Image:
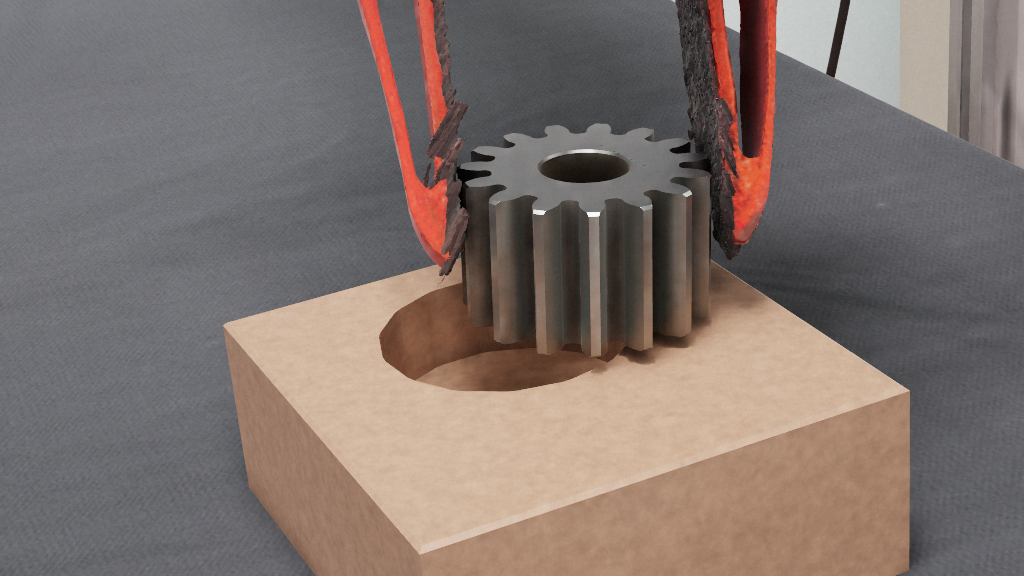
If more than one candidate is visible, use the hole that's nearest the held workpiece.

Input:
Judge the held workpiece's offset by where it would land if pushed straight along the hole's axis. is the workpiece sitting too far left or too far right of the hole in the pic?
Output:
too far right
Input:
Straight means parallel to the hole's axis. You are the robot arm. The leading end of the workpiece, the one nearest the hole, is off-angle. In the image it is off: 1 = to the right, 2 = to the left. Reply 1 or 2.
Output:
2
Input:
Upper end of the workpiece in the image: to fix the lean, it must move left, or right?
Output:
left
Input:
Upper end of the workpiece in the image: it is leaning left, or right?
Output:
right
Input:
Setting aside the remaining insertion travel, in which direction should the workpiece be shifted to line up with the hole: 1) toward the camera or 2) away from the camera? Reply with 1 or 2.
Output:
1
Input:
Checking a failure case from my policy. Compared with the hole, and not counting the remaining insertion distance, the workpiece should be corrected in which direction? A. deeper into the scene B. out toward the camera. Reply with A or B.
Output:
B
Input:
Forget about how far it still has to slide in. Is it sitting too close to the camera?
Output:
No
